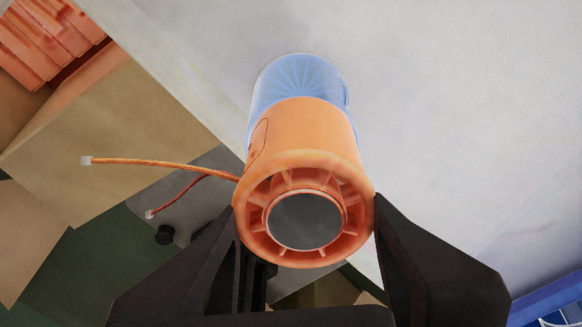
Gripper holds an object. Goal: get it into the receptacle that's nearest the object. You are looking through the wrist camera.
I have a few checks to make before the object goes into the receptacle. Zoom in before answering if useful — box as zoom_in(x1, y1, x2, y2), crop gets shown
zoom_in(180, 50, 410, 280)
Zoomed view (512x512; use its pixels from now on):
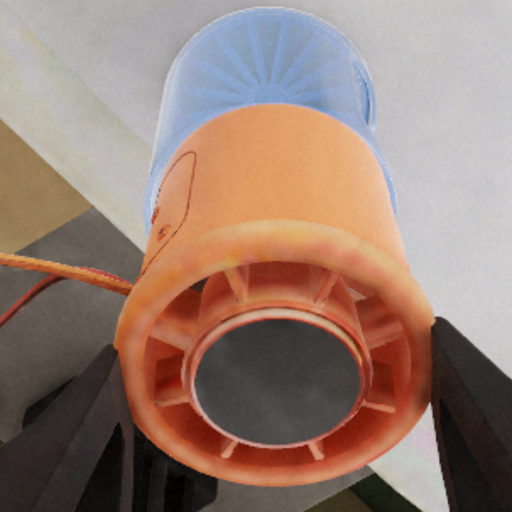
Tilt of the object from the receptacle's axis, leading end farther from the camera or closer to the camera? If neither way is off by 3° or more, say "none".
none
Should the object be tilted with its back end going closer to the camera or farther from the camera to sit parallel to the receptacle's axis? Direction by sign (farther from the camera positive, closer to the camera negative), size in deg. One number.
1
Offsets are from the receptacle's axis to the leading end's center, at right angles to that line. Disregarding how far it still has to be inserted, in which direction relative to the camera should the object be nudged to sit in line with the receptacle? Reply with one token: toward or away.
away
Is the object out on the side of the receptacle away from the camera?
No
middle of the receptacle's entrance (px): (270,217)
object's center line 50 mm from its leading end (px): (276,352)
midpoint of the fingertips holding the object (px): (276,357)
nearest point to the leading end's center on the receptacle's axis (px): (270,221)
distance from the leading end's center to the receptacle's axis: 4.3 mm
